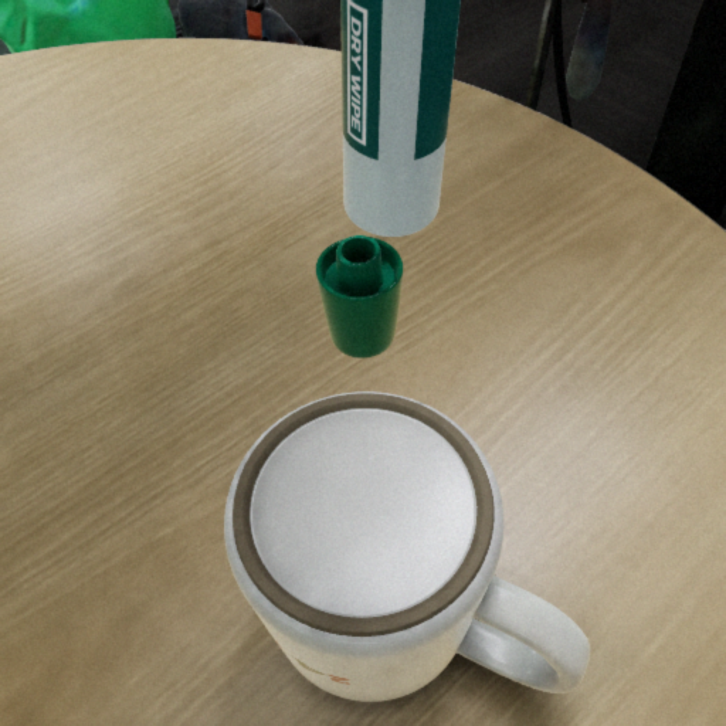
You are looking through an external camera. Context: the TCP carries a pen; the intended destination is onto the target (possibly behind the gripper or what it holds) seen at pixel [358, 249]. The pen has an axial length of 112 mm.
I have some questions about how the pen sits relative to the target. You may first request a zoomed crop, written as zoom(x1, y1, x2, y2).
zoom(250, 40, 530, 320)
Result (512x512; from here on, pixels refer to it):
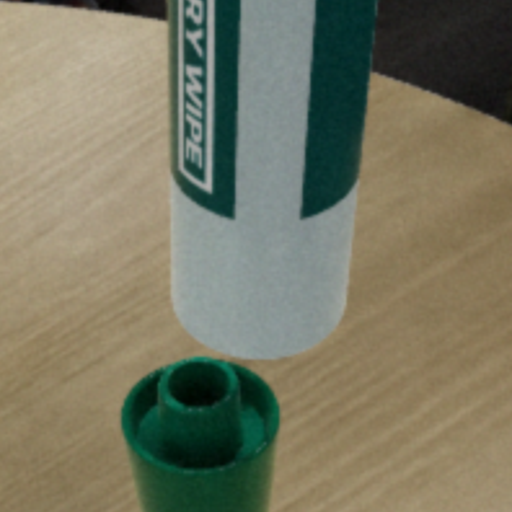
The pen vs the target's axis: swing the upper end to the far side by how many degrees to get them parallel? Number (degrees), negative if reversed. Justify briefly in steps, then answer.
If it were straight, the pen would be seen about 48° from end-on
It's seen about 46° from end-on
Its upper end leans 48 - 46 = 2° to the near side, so its leading end points to the far side
Answer: 2
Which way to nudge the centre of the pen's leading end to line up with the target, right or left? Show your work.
Leading end at (258,299), target at (198,383)
Gap along the axis ≈ 14.4 mm
Pushed straight on, it lands at (259,395)
Its miss has a component of 60.2 px right
Scale that way ≈ 8.77 px/mm
Offset = 60.2 / 8.77 = 6.9 mm
Answer: Left
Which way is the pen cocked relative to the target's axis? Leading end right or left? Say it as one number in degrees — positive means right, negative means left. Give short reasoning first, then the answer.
Leading end at (258,299)
30 mm back along its center line: (269,43)
If it were straight, that would be at (257,37)
The difference has a component of 12.4 px right
At about 11.57 px/mm, that's 12.4 / 11.57 = 1.1 mm
Its upper end leans asin(1.1 / 30) = 2° that way, so its leading end points left
Answer: -2
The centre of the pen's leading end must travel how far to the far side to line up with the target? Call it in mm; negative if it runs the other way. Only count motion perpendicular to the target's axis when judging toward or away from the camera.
2.2
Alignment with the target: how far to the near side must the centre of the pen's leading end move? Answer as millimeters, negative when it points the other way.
-2.2
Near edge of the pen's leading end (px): (261,363)
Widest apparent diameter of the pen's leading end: 174 px
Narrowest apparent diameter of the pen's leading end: 123 px
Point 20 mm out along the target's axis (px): (190,245)
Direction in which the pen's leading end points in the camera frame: [0.00, 0.56, 0.83]
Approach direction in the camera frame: [0.04, 0.58, 0.81]
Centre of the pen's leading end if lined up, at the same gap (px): (192,287)
